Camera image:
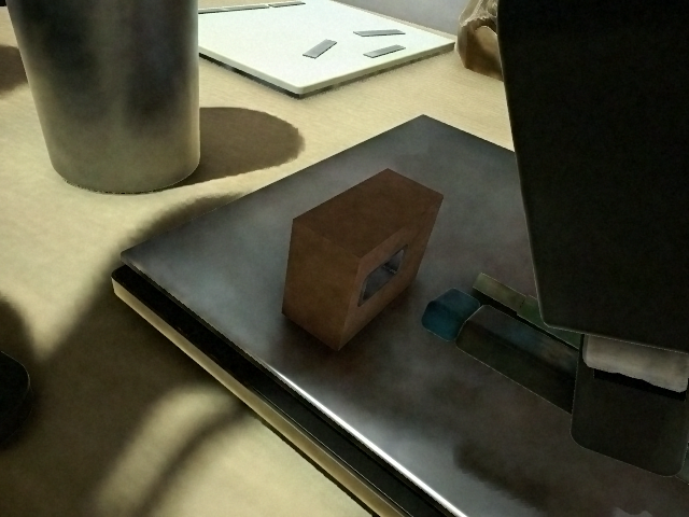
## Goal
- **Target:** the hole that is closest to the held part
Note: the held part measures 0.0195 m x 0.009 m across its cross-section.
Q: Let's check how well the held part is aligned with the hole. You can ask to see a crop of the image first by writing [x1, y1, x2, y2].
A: [290, 120, 660, 490]
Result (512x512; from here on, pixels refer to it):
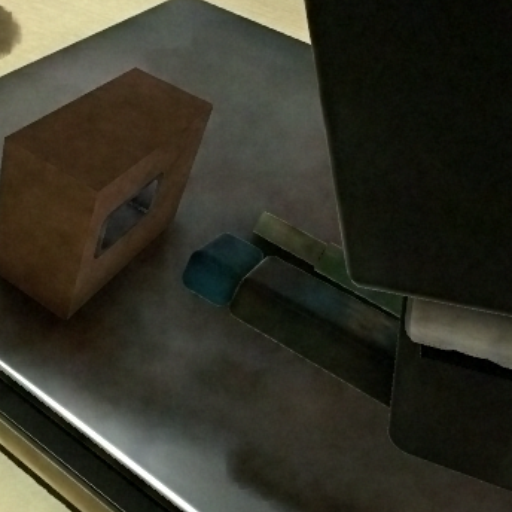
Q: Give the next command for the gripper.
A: Turn the held part 16° anticlockwise, as seen from its rear end. Then push it straight in.
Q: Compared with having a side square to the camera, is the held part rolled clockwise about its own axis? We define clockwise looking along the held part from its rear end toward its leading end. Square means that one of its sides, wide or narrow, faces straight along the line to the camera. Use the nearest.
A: no
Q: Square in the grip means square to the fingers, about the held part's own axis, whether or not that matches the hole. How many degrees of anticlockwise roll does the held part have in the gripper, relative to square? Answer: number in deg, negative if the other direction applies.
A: -10
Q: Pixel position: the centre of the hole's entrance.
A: [130, 214]
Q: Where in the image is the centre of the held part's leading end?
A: [200, 254]
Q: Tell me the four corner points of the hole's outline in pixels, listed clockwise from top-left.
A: [109, 217], [159, 177], [148, 211], [99, 253]
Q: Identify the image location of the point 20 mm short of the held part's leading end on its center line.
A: [288, 303]
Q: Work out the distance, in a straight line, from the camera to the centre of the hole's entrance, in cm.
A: 14.3 cm
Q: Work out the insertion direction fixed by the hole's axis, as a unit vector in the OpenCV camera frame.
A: [-0.79, -0.47, 0.39]
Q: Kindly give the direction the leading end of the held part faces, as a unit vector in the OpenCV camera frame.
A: [-0.79, -0.45, 0.41]
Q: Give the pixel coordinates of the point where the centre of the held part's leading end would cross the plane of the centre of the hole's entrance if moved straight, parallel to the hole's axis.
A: [130, 213]
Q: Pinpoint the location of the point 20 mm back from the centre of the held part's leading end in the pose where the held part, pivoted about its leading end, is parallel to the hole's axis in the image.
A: [287, 305]
